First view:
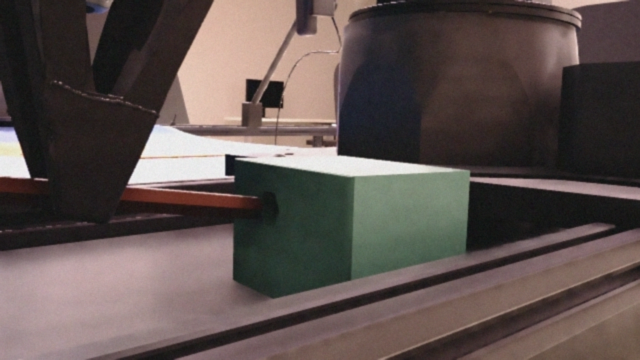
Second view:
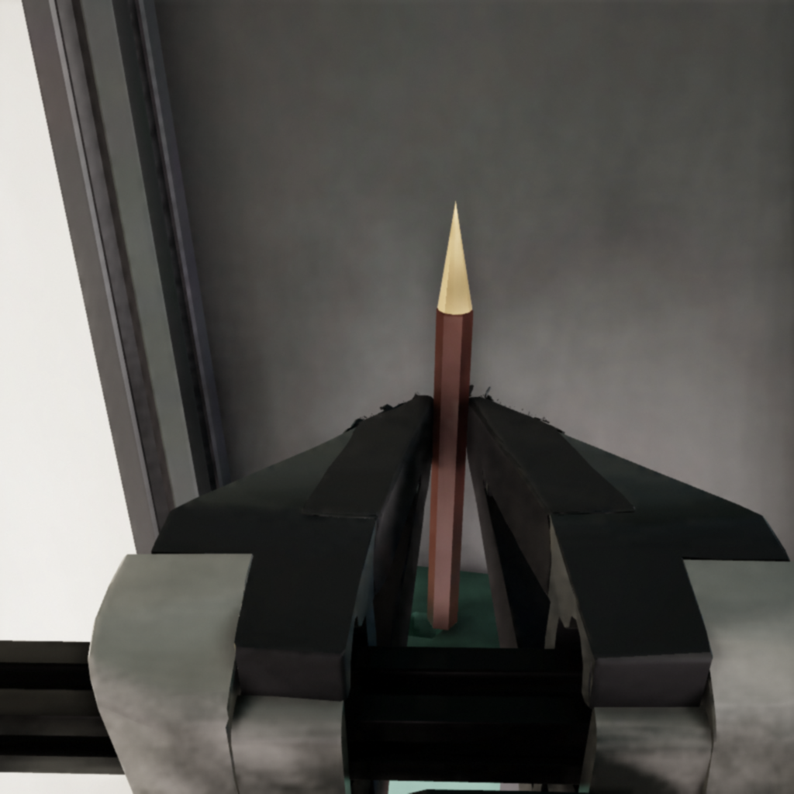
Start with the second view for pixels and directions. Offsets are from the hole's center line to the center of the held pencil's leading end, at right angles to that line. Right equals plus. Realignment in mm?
-4.3 mm
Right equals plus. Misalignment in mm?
4.3 mm
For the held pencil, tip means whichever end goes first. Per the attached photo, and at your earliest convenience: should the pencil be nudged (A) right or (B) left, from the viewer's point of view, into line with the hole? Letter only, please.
B
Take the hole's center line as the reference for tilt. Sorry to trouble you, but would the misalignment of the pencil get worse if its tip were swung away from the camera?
Yes
